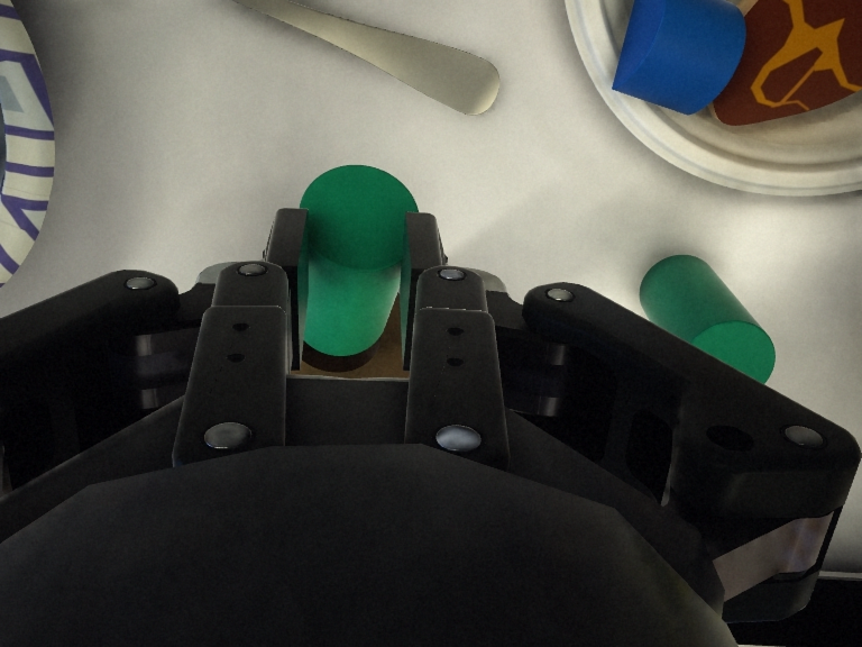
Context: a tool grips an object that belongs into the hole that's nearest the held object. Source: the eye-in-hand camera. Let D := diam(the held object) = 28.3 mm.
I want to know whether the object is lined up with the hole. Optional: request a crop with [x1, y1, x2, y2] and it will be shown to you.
[60, 20, 470, 430]
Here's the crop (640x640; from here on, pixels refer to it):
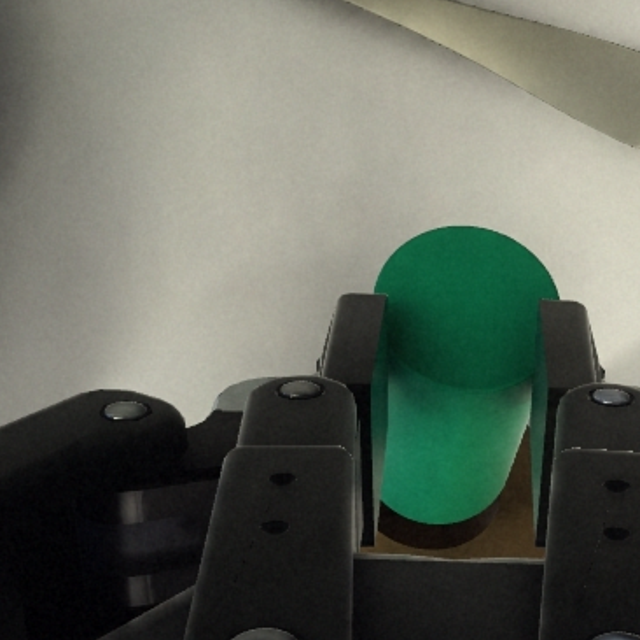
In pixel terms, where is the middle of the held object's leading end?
(436, 454)
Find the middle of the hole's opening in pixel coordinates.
(427, 485)
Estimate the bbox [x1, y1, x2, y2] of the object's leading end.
[361, 387, 509, 525]
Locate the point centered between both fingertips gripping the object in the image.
(463, 361)
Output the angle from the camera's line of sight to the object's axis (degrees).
23°
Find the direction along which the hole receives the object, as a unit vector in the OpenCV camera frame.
[-0.24, 0.55, 0.80]
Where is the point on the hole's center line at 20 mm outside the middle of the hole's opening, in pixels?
(442, 426)
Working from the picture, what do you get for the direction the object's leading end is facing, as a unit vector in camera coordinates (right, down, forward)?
[-0.18, 0.36, 0.91]
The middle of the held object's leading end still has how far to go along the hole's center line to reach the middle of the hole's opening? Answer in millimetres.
10.2 mm
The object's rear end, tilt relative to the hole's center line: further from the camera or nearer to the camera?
Nearer
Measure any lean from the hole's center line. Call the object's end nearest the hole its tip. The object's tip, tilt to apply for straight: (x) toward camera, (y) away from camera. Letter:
x
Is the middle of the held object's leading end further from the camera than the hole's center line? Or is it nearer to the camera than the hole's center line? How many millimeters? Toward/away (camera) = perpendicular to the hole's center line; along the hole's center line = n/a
Further, 0.4 mm
